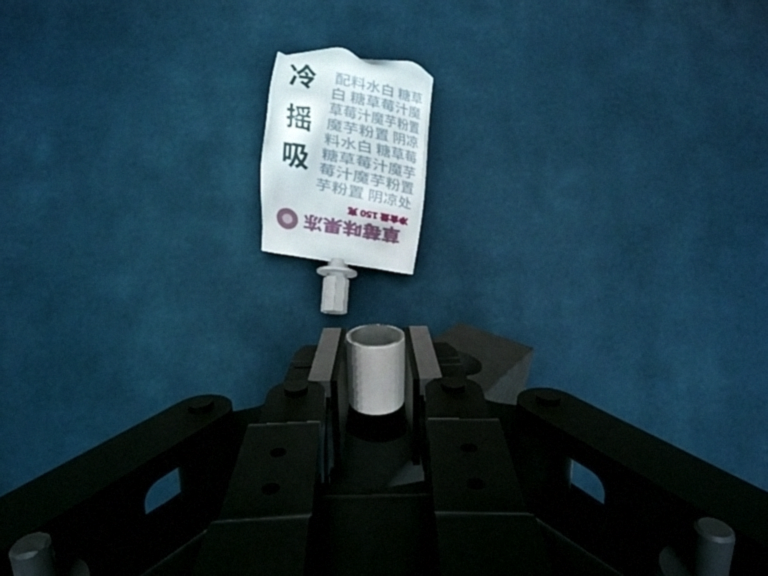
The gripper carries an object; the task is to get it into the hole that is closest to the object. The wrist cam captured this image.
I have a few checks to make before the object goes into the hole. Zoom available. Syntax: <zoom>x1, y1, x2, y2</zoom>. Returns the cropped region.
<zoom>280, 310, 470, 500</zoom>
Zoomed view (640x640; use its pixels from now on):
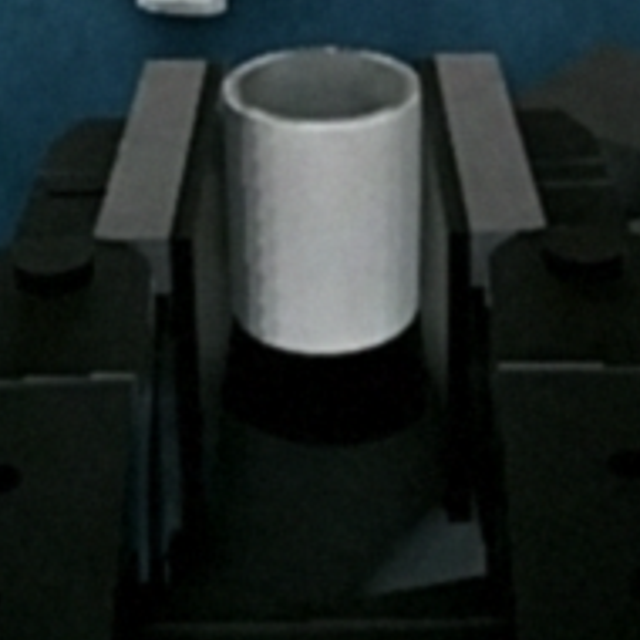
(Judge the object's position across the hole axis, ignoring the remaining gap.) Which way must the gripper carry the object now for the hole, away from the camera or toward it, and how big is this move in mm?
Away from the camera, 1.7 mm.
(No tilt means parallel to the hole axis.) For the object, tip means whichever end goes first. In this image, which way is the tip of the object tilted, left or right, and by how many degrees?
Right, 7 degrees
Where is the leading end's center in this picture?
(324, 306)
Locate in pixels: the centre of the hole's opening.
(318, 376)
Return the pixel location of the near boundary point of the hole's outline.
(309, 443)
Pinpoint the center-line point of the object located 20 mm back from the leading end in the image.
(322, 89)
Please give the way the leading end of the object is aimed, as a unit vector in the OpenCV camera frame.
[0.01, 0.95, 0.32]
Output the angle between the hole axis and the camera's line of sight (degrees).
57°
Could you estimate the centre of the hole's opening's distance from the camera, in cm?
16.8 cm
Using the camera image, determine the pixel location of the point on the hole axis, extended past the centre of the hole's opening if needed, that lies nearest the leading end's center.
(329, 296)
